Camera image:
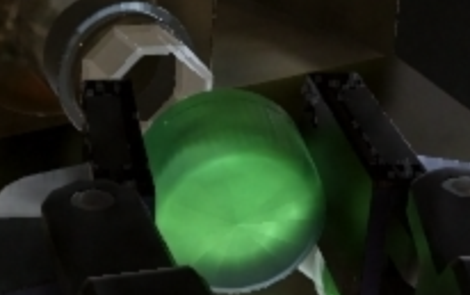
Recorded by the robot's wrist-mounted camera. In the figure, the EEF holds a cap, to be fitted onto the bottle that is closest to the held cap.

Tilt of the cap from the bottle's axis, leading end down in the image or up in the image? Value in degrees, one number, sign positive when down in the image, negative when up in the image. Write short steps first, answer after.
Leading end at x=218, y=165
10 mm back along its center line: x=229, y=199
If it were straight, that would be at x=246, y=190
The difference has a component of 7.7 px down in the image
At about 6.41 px/mm, that's 7.7 / 6.41 = 1.2 mm
Its tail end leans asin(1.2 / 10) = 7° that way, so its leading end points up in the image
=> -7
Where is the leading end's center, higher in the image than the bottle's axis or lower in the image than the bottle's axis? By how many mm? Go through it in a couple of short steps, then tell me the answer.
Leading end at x=218, y=165, bottle at x=158, y=101
Gap along the axis ≈ 23.7 mm
Pushed straight on, it lands at x=161, y=114
Its miss has a component of 13.5 px down in the image
Scale that way ≈ 5.62 px/mm
Offset = 13.5 / 5.62 = 2.4 mm
=> Lower, 2.4 mm
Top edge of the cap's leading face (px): x=226, y=87
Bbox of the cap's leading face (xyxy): [134, 88, 303, 236]
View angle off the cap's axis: 31°
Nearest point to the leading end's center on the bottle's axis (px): x=215, y=151
